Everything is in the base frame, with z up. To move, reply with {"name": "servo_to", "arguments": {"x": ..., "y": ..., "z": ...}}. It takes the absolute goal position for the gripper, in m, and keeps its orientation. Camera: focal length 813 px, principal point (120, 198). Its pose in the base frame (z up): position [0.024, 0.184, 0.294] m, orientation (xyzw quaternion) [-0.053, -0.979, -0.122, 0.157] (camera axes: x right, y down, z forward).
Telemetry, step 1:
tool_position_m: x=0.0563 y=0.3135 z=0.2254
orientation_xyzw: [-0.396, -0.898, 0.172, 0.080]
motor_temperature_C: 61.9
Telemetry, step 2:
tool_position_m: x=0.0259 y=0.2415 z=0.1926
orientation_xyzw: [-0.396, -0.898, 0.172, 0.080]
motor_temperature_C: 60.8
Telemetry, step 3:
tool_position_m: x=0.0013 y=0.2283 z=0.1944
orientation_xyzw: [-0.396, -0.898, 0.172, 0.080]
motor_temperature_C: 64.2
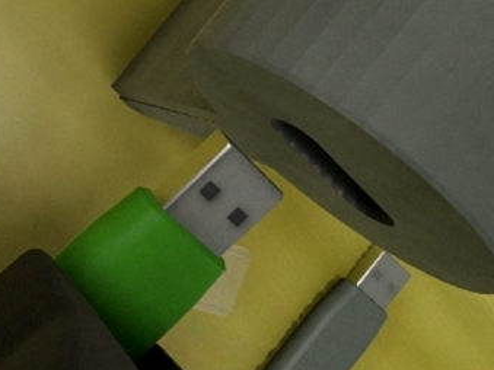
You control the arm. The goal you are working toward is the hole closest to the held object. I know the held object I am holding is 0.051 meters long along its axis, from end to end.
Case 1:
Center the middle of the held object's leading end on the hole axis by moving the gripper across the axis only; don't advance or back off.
{"name": "servo_to", "arguments": {"x": -0.0039, "y": 0.2337, "z": 0.1983}}
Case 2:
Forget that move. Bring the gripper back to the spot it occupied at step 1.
{"name": "servo_to", "arguments": {"x": 0.0563, "y": 0.3135, "z": 0.2254}}
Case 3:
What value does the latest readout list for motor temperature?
64.2 C
